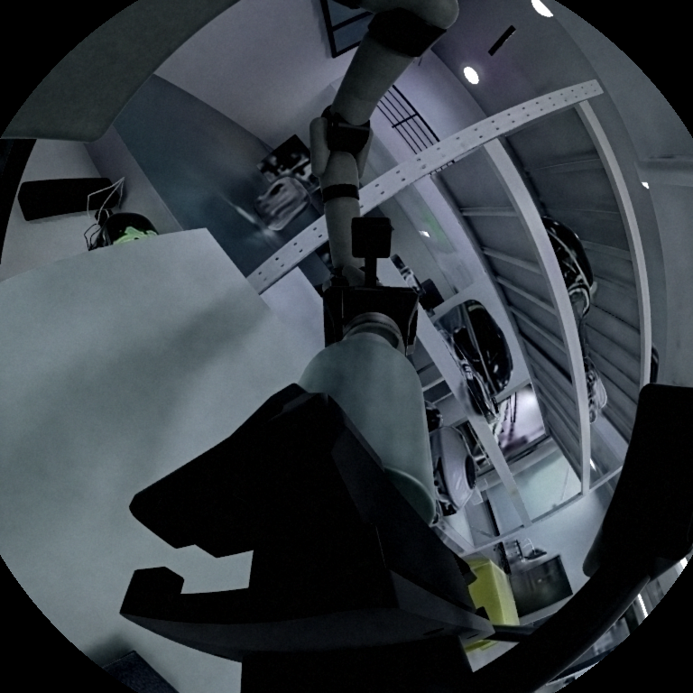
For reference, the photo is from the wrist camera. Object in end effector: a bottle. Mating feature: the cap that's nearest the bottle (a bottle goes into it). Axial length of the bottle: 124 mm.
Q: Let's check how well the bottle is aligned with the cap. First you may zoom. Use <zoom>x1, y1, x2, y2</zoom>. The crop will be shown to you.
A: <zoom>280, 290, 440, 450</zoom>
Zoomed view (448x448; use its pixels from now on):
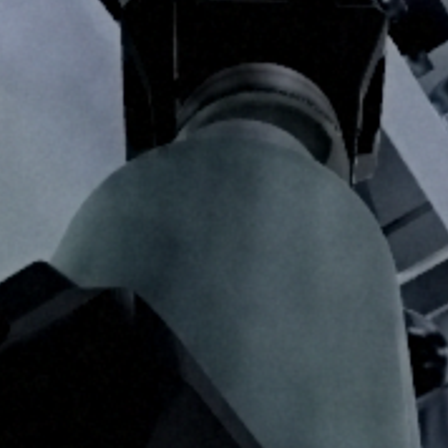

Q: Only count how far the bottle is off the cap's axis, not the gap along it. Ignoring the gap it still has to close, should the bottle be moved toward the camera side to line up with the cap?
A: No

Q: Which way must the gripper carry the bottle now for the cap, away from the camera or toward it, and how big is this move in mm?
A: Away from the camera, 2 mm.

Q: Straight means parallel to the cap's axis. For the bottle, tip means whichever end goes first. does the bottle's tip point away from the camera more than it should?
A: no

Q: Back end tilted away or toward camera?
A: away

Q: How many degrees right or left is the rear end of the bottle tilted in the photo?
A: 4° left.

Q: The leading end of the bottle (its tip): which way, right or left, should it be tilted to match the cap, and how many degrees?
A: Left, 4°
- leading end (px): (242, 193)
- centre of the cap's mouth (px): (258, 179)
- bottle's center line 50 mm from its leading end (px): (223, 309)
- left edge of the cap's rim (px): (173, 179)
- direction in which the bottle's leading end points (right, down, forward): [0.14, -0.44, 0.89]
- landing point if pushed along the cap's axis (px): (242, 171)
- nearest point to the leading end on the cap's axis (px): (258, 201)
